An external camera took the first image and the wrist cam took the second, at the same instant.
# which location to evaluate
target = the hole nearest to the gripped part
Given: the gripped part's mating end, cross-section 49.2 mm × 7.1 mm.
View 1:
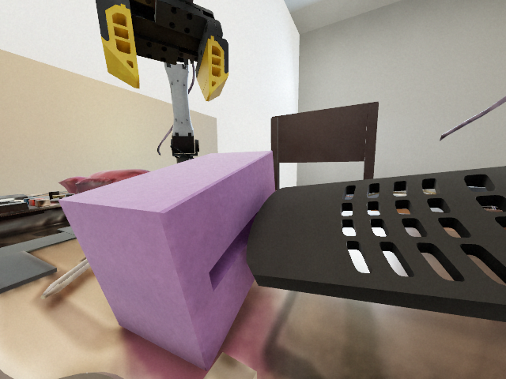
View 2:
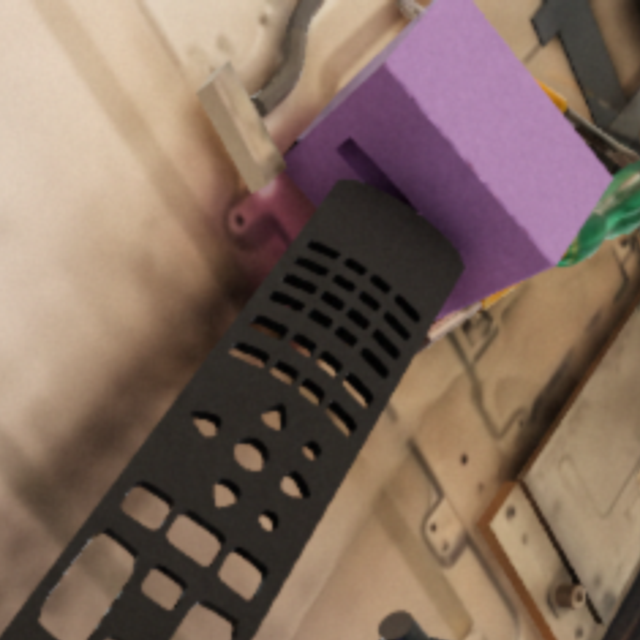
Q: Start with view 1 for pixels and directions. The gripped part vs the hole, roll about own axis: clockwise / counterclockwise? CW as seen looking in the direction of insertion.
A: counterclockwise
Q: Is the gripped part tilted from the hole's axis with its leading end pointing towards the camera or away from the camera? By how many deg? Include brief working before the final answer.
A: If it were straight, the gripped part would be seen about 68° from end-on
It's seen about 65° from end-on
Its back end leans 68 - 65 = 3° towards the camera, so its leading end points away from the camera
So: away, 3 degrees
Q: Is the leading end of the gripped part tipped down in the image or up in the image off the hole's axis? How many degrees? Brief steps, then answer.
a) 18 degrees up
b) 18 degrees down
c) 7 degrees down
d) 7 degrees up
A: Leading end at (256, 225)
50 mm back along its center line: (396, 224)
If it were straight, that would be at (395, 243)
The difference has a component of 18.0 px up in the image
At about 3.1 px/mm, that's 18.0 / 3.1 = 5.8 mm
Its back end leans asin(5.8 / 50) = 7° that way, so its leading end points down in the image
So: c
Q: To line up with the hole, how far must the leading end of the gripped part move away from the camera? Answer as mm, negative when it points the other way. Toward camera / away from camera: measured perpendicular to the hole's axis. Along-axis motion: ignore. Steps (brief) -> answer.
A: View 1: leading end at (256, 225), hole at (245, 235)
View 2: leading end at (405, 215), hole at (394, 200)
Let g be the gap along the axis, d the offset away from view 1's camera, and s the offset downward in view 1
s ≈ -5.0 mm
In view 1 it looks 4.2 mm out along the axis: 0.91 g + 0.42 d + 0.01 s = 4.2
In view 2 it looks 5.8 mm across the axis (right is positive): 0.65 d - 0.76 s = 5.8
Solving: g = 3.3 mm, d = 3.1 mm
So: -3.1
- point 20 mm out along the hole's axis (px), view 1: (292, 243)
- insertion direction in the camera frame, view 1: [-0.91, -0.04, 0.40]
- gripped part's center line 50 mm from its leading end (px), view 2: (343, 310)
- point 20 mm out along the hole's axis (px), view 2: (364, 239)
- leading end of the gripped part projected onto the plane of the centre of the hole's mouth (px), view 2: (409, 209)
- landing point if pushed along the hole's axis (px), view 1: (250, 224)
